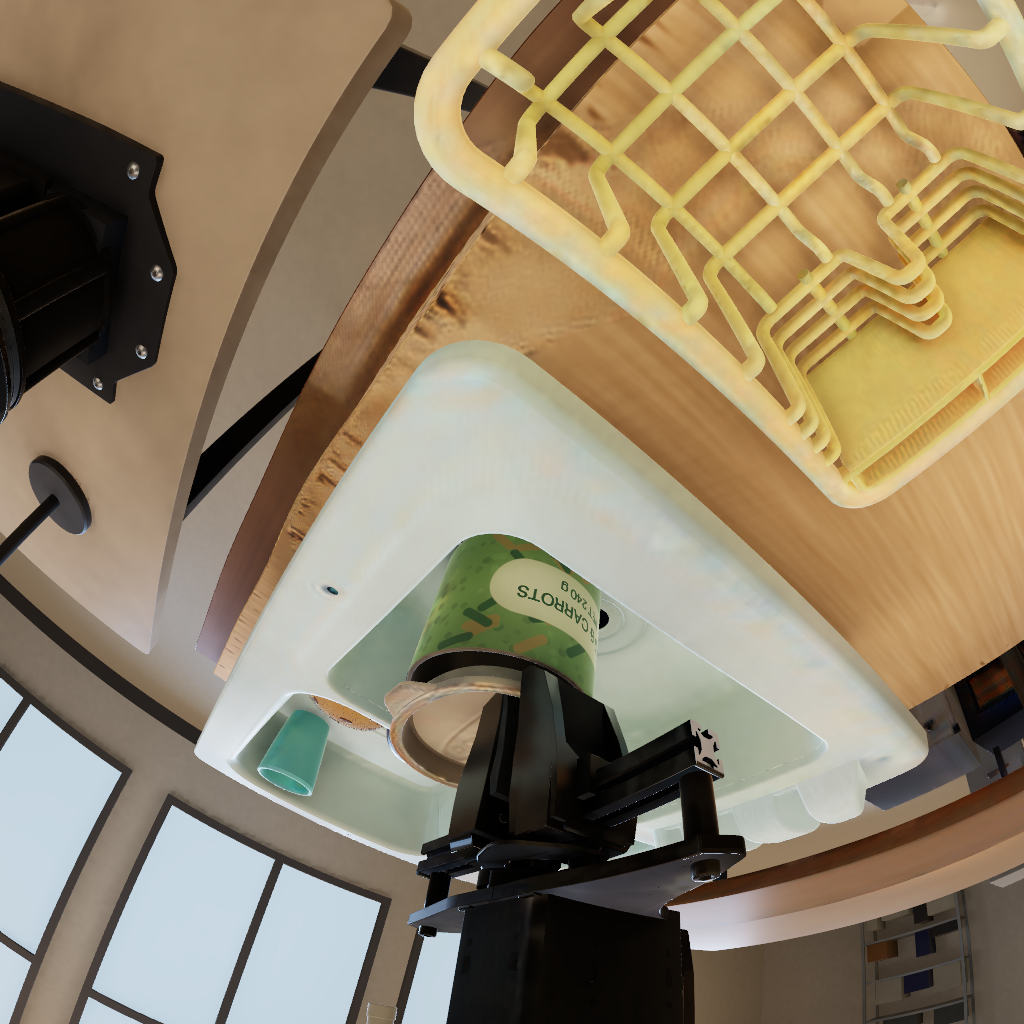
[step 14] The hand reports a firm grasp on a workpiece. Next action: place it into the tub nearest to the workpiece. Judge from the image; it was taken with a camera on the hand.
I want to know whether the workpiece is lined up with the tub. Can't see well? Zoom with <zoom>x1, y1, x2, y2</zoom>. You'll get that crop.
<zoom>350, 560, 650, 860</zoom>
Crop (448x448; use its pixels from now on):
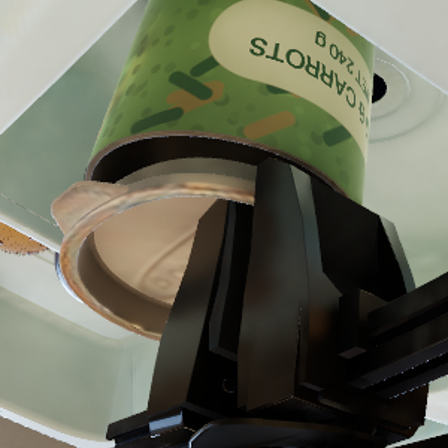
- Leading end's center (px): x=210, y=243
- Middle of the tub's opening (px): x=219, y=216
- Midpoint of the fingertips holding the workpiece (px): x=298, y=195
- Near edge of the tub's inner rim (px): x=236, y=142
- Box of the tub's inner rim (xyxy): [92, 137, 351, 278]
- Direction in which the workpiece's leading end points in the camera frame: [0.07, -0.52, 0.85]
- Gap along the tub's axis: 0.0071 m
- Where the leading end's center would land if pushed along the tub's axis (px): x=217, y=216
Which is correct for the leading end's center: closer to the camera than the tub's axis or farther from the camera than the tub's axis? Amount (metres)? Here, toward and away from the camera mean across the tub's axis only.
Farther, 0.0002 m
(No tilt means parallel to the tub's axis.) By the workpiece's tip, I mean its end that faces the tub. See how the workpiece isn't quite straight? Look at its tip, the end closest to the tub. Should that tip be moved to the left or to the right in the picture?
Right
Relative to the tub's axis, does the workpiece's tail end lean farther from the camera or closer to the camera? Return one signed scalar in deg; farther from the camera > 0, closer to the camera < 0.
-7
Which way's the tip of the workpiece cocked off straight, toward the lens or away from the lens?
Away
